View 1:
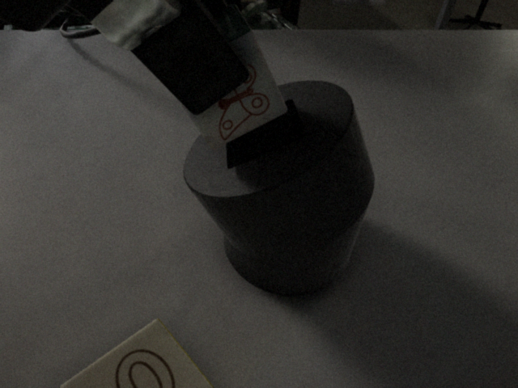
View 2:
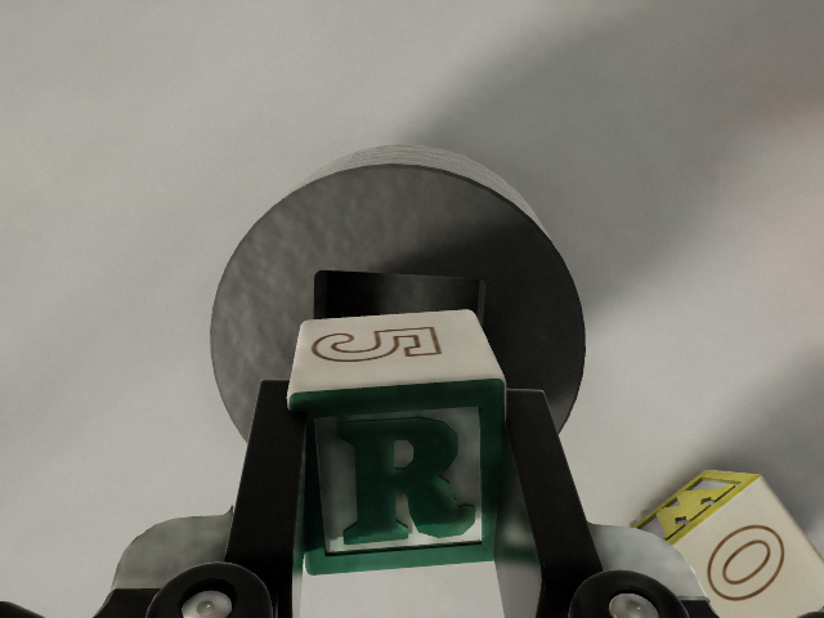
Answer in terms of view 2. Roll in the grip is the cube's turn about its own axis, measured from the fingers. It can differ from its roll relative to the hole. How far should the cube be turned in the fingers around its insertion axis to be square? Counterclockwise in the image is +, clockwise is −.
-6°

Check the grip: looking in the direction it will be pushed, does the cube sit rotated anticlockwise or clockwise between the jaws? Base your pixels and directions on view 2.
It sits rotated anticlockwise between the jaws.

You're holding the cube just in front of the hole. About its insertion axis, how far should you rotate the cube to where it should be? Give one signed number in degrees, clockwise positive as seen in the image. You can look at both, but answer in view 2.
+5°

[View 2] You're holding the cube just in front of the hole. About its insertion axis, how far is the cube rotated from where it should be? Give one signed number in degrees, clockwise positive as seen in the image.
-5°

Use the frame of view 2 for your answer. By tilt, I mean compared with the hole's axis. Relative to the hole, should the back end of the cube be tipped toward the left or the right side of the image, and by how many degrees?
Toward the left side, 6 degrees

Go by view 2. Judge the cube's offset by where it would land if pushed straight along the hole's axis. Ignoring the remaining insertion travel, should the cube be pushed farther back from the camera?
No.

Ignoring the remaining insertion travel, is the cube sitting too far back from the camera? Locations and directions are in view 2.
Yes.

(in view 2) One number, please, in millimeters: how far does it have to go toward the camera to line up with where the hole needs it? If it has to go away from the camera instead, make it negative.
+3.1 mm
